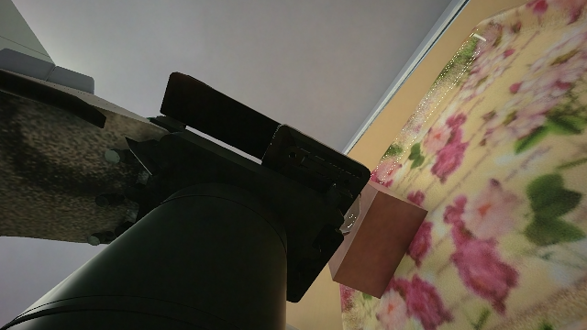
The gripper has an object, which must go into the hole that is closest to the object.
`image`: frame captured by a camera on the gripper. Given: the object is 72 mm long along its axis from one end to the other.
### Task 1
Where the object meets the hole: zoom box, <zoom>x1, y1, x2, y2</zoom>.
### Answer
<zoom>290, 150, 410, 270</zoom>
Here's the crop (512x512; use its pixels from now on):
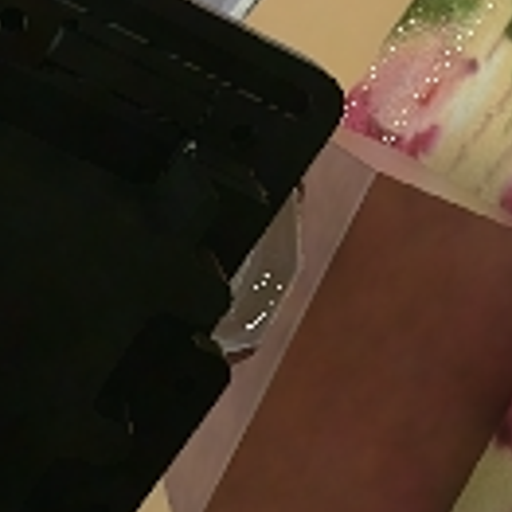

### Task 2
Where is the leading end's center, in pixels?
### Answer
(231, 256)

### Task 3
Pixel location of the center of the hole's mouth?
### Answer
(242, 263)

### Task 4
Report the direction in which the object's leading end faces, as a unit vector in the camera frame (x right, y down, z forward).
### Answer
[0.87, 0.38, 0.33]

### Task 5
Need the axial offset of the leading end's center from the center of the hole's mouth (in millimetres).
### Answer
6

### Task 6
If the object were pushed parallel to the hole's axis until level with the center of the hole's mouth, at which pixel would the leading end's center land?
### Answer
(256, 266)

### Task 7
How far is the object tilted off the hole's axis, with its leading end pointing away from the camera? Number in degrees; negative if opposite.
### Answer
16

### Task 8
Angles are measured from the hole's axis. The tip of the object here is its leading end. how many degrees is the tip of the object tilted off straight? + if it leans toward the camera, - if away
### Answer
-16°

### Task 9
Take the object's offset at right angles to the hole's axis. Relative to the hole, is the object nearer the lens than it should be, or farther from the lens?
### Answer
Nearer
